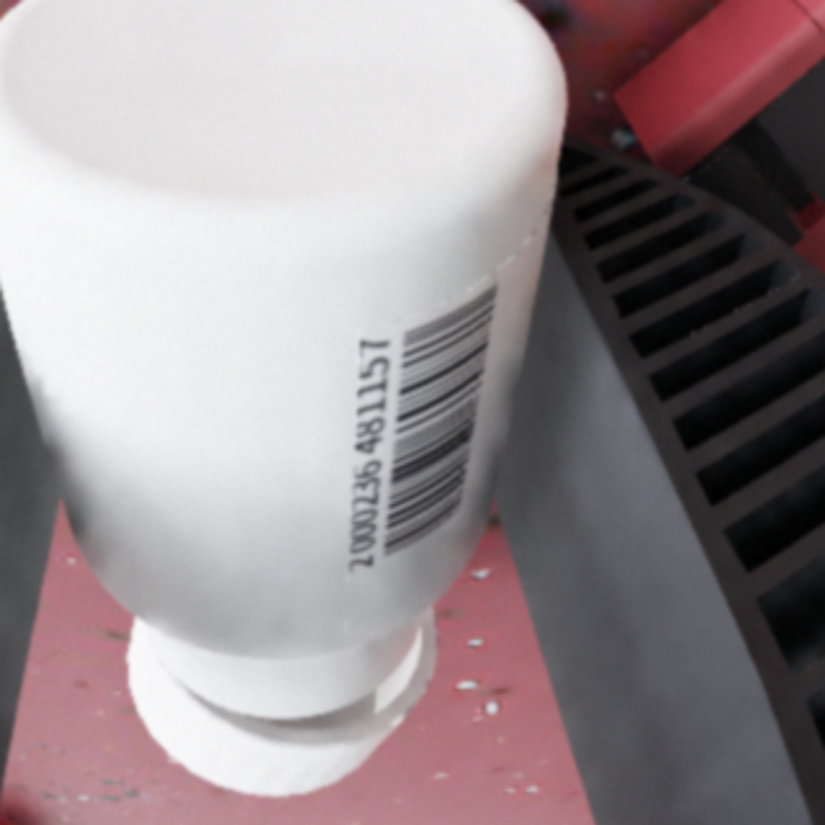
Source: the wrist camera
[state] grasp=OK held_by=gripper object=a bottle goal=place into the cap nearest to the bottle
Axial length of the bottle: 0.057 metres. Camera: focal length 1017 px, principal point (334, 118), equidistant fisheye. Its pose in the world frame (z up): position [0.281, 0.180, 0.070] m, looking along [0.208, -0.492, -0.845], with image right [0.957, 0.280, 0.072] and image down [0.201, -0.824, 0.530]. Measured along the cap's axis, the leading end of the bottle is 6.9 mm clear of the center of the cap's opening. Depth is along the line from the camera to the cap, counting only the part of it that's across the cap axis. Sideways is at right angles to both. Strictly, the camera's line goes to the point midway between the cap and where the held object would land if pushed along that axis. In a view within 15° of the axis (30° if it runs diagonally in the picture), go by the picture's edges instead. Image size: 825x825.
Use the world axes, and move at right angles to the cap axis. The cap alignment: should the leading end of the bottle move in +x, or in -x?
+x

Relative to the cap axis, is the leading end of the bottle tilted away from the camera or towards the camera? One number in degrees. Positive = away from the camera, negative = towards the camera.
+7

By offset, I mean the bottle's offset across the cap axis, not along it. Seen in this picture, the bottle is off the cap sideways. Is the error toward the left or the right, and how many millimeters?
Toward the left, 1.9 mm

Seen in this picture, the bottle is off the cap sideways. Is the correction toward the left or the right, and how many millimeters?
Toward the right, 1.9 mm

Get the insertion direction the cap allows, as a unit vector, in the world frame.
[0.00, -1.00, 0.00]

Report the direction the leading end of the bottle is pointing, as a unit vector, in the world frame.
[0.27, -0.96, -0.01]

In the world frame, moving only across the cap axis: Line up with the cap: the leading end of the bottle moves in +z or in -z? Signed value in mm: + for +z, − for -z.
-2.1

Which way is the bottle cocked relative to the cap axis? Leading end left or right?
right

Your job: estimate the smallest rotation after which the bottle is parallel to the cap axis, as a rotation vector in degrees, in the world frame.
[-1, 0, -16]

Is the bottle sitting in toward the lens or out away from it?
in

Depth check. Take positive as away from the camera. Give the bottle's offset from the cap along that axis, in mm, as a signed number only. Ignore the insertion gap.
-3.3

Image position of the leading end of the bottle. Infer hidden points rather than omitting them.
(283, 592)

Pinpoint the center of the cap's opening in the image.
(295, 612)

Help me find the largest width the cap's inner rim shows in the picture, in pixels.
264 px

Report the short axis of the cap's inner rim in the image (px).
213 px

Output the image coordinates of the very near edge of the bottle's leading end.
(226, 708)

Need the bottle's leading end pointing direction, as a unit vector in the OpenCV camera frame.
[-0.01, 0.84, 0.54]

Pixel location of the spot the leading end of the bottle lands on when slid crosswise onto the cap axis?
(314, 577)

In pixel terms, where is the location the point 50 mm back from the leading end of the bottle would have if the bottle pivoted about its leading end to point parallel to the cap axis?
(485, 158)

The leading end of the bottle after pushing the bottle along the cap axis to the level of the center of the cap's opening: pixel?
(265, 627)
